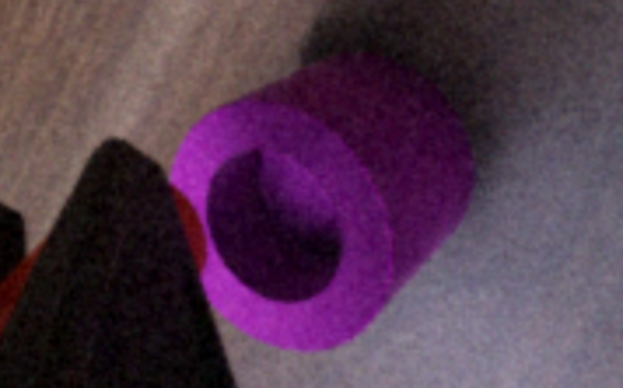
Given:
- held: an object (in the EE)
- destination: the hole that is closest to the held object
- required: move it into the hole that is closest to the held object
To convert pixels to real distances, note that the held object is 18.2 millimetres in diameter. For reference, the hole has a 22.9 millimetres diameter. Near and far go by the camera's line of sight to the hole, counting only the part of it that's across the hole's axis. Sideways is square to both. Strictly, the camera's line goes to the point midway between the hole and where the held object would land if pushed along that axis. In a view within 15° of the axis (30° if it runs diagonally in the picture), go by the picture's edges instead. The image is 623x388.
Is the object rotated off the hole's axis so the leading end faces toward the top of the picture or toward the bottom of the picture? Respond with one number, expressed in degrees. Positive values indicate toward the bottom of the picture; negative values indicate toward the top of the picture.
-11
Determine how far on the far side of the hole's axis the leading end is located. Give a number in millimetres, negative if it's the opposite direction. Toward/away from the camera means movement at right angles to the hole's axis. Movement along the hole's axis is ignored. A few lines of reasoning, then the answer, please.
Leading end at x=141, y=239, hole at x=270, y=225
Gap along the axis ≈ 25.8 mm
Pushed straight in, it lands at x=237, y=180
Its miss has a component of 4.2 px further from the camera
Scale that way ≈ 5.38 px/mm
Offset = 4.2 / 5.38 = 0.8 mm
So: 0.8
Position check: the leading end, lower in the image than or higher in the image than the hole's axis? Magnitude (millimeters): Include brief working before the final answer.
Leading end at x=141, y=239, hole at x=270, y=225
Gap along the axis ≈ 25.8 mm
Pushed straight in, it lands at x=237, y=180
Its miss has a component of 55.1 px toward the top of the picture
Scale that way ≈ 7.01 px/mm
Offset = 55.1 / 7.01 = 7.9 mm
So: Higher, 7.9 mm
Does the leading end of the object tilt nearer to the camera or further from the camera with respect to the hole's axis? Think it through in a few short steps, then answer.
If it were straight, the object would be seen about 42° from end-on
It's seen about 28° from end-on
Its rear end leans 42 - 28 = 14° nearer to the camera, so its leading end points further from the camera
So: Further
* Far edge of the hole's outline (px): x=219, y=257
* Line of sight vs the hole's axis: 35°
